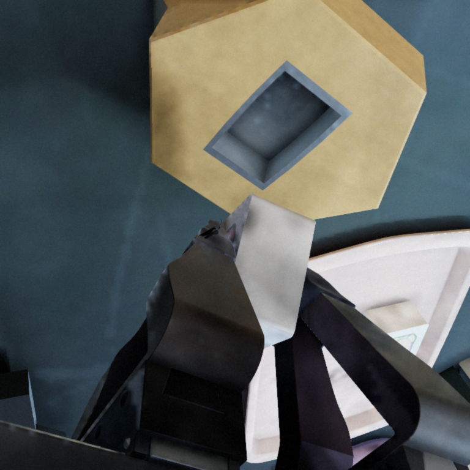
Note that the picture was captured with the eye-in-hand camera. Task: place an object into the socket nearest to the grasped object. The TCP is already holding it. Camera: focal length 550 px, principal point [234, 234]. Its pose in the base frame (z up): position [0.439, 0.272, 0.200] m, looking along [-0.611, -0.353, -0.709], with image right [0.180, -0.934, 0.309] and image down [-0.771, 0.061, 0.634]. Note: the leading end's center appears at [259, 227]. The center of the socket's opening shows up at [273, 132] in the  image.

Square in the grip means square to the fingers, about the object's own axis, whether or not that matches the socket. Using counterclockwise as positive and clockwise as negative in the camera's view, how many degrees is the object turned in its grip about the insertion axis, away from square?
+6.9°

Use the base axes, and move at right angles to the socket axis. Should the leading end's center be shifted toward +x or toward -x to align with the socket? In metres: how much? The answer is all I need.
+x, 0.020 m

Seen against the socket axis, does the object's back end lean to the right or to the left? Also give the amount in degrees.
left, 1.4°

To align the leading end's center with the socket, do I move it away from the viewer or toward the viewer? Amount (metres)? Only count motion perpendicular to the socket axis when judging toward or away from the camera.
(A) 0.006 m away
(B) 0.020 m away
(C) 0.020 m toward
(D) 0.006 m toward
C

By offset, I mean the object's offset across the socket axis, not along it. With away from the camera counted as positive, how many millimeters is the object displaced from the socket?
20 mm

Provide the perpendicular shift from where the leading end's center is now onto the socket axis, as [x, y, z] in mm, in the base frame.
[19.7, 4.1, 1.9]

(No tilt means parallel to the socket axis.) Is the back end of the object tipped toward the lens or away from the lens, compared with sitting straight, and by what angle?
Away from the lens, 15.9°

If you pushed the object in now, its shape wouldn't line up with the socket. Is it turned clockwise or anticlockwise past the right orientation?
It's turned anticlockwise past it.

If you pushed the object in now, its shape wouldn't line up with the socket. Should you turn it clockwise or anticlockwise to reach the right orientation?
Turn it clockwise.

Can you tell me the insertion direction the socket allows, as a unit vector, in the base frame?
[0.18, -0.45, -0.87]

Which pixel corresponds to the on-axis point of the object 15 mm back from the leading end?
[249, 269]

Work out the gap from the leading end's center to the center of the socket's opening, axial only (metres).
0.023 m

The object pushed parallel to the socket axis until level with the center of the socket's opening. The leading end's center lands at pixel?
[269, 180]
